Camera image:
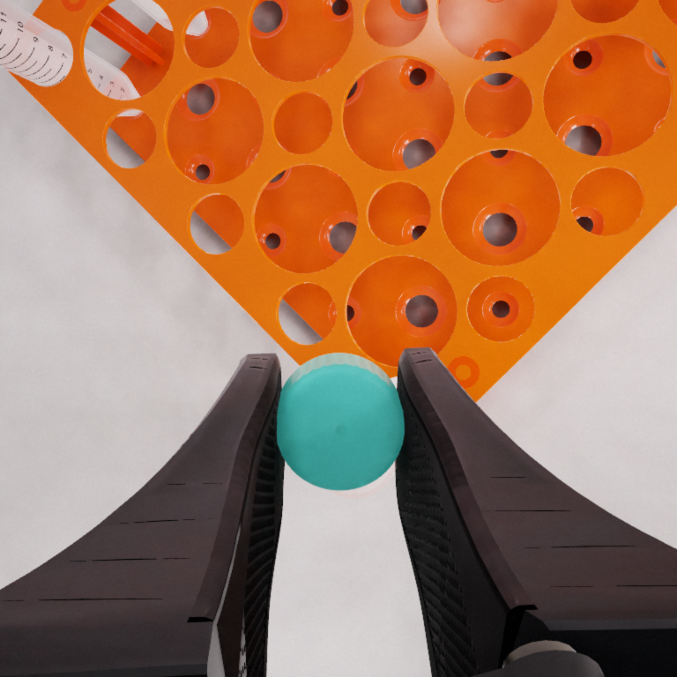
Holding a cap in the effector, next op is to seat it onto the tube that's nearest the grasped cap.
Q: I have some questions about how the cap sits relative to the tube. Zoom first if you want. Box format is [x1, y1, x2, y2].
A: [220, 240, 530, 550]
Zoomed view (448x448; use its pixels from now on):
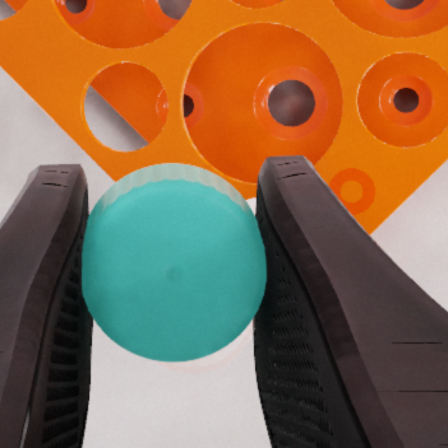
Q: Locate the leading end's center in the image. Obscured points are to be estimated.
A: (171,252)
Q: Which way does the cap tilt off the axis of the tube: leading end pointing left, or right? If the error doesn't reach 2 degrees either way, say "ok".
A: Left
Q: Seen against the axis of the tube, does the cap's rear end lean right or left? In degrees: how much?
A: Right, 14.4 degrees
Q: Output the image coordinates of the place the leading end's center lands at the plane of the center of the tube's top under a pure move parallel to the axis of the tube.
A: (183,244)
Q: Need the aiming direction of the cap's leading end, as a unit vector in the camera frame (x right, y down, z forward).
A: [-0.02, -0.11, 0.99]
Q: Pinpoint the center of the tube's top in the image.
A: (189,306)
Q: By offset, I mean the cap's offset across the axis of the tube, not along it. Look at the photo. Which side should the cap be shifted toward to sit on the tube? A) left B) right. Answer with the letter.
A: B
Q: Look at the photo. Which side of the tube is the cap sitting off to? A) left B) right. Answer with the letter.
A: A
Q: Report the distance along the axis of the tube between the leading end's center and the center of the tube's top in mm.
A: 6.1 mm
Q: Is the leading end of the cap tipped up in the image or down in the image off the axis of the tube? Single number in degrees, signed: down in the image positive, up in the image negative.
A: -3.9
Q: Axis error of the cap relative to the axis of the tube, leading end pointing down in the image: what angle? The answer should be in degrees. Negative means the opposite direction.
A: -3.9
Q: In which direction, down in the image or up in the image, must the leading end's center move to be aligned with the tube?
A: Down
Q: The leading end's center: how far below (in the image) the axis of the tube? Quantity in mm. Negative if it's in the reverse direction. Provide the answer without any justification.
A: -7.6
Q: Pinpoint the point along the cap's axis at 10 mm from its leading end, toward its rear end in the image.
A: (173,272)
